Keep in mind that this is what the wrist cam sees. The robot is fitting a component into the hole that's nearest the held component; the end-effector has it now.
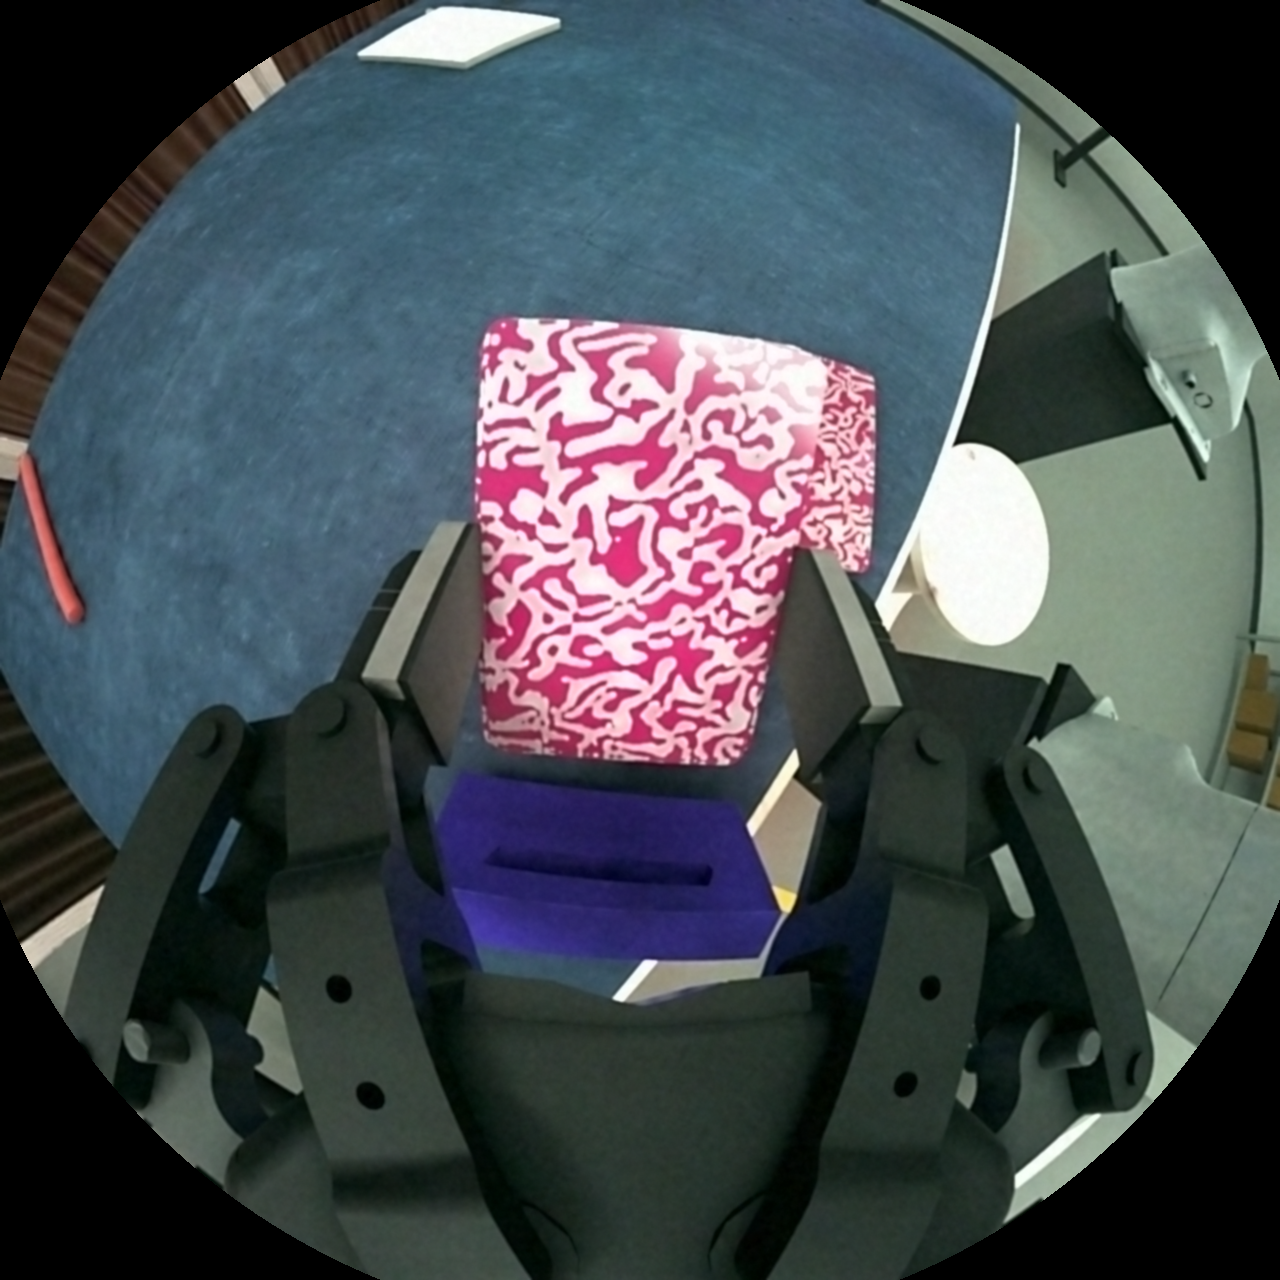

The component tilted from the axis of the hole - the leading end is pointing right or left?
Right
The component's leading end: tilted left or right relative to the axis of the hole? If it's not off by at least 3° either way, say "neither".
Right
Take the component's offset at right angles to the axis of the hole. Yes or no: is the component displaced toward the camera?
Yes
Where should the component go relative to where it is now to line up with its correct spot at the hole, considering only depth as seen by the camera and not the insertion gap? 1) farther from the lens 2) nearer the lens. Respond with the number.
1
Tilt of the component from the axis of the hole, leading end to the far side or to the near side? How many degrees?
Far side, 11°
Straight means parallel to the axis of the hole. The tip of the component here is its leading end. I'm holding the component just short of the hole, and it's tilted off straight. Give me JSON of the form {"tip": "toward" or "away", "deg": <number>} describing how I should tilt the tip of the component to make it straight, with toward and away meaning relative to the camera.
{"tip": "toward", "deg": 11}
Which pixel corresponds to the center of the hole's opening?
(601, 868)
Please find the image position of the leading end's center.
(619, 755)
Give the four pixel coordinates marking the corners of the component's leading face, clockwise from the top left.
(502, 740), (735, 751), (739, 765), (498, 754)
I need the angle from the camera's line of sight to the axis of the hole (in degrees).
46°
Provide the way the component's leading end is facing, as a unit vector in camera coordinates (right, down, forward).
[-0.08, 0.89, 0.45]
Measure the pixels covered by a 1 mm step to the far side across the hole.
2.4
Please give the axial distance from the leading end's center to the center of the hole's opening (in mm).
40.8 mm
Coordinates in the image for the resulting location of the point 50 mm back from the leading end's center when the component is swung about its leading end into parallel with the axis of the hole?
(655, 535)
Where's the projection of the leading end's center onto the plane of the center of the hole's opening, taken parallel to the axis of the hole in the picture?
(599, 879)
